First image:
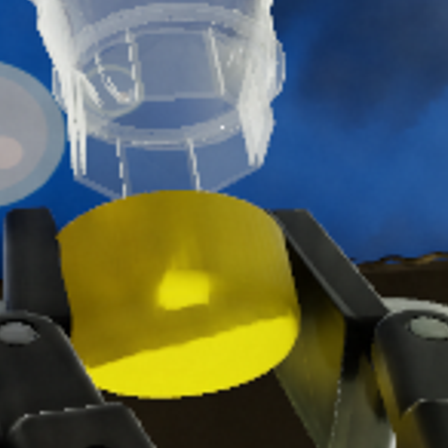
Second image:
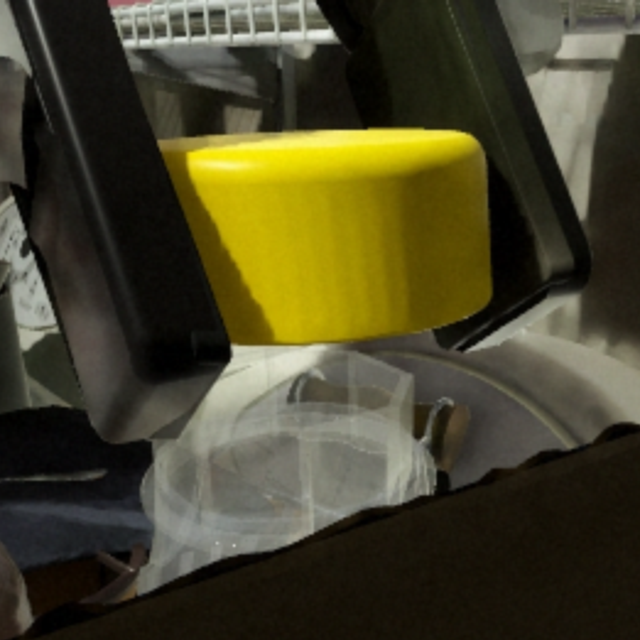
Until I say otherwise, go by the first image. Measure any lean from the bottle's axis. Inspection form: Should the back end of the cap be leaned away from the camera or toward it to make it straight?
The back end should be leaned 3° away from the camera.
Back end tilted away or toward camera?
toward
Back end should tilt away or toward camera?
away
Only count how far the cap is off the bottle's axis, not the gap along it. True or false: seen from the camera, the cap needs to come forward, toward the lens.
True
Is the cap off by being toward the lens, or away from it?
Away from the lens, 9 mm.
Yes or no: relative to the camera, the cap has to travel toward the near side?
Yes
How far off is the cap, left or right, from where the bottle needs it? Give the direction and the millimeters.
4 mm left
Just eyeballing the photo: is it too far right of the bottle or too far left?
It's too far left.
